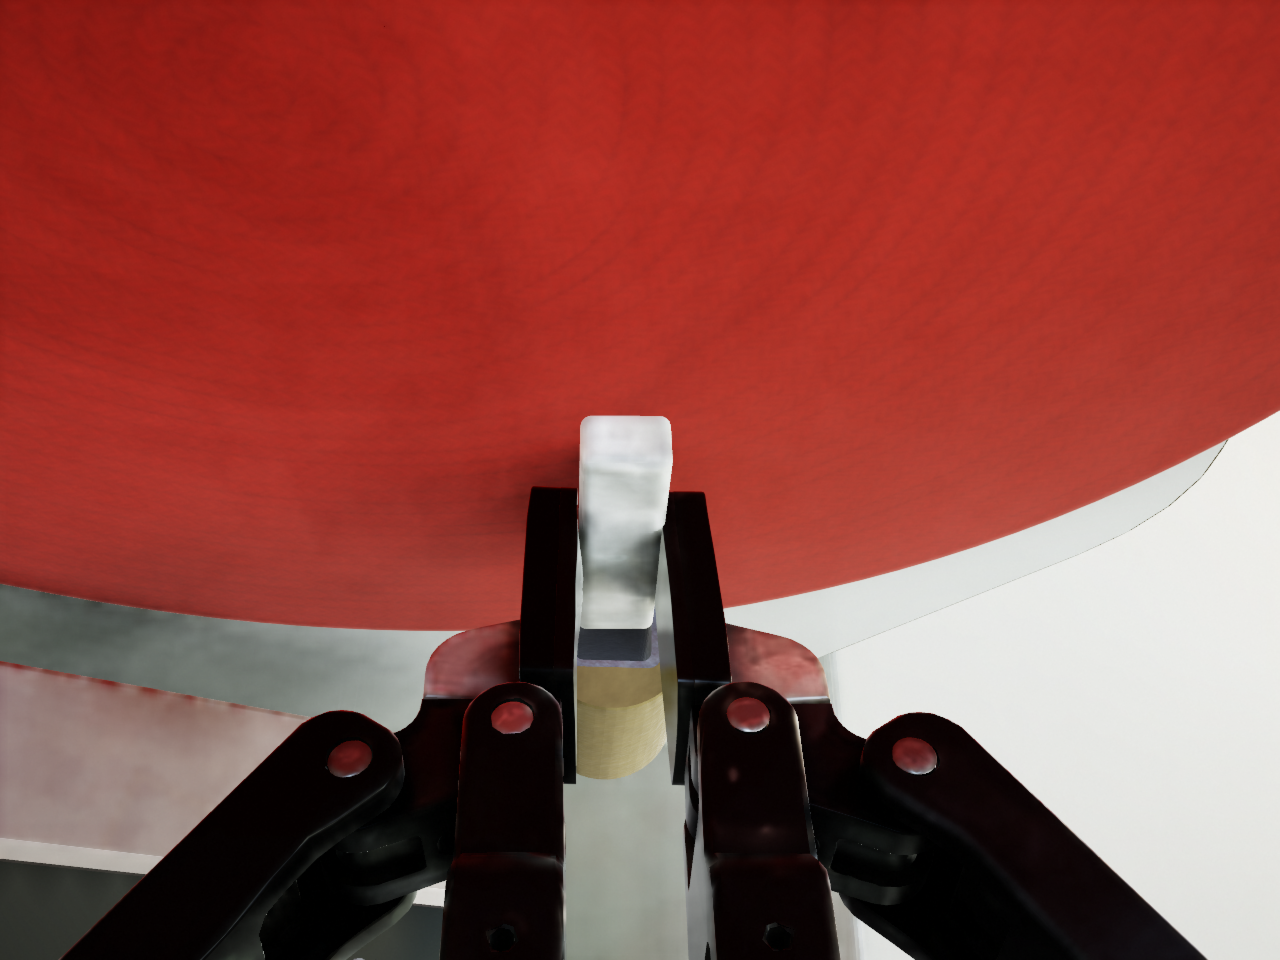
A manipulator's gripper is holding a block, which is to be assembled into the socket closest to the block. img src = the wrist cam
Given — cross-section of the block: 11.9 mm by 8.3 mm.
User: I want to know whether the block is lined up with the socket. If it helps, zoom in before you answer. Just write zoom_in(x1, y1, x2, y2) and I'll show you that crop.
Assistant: zoom_in(430, 470, 790, 830)
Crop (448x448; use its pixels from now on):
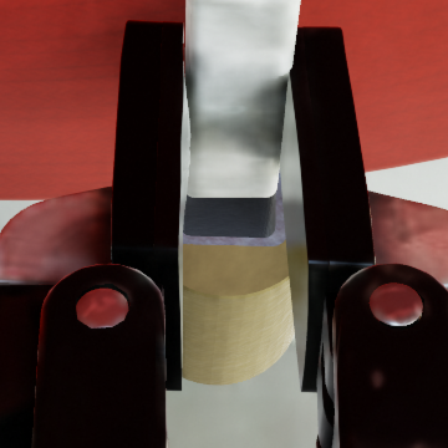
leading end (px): [229, 172]
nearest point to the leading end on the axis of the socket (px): [233, 150]

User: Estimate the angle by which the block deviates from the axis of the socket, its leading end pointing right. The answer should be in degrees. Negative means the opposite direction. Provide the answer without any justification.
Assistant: 1
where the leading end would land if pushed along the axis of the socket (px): [224, 225]
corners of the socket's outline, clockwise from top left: [180, 169], [275, 172], [275, 238], [178, 235]

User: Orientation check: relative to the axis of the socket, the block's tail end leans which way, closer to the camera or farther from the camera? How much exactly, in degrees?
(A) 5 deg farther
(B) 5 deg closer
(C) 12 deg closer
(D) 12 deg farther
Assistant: A

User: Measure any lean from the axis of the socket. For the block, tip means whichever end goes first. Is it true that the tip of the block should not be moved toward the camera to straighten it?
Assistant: Yes
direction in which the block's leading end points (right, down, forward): [-0.05, 0.55, 0.83]

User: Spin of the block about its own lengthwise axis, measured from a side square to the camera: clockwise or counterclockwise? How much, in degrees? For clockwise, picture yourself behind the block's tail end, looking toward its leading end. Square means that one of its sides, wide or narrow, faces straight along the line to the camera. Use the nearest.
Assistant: counterclockwise, 5 deg

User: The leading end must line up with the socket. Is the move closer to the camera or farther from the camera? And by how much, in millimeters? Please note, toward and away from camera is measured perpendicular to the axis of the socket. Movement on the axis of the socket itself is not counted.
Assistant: farther, 3.2 mm

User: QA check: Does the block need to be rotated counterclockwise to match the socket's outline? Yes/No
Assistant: No
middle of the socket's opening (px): [227, 203]
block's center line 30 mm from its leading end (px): [238, 49]
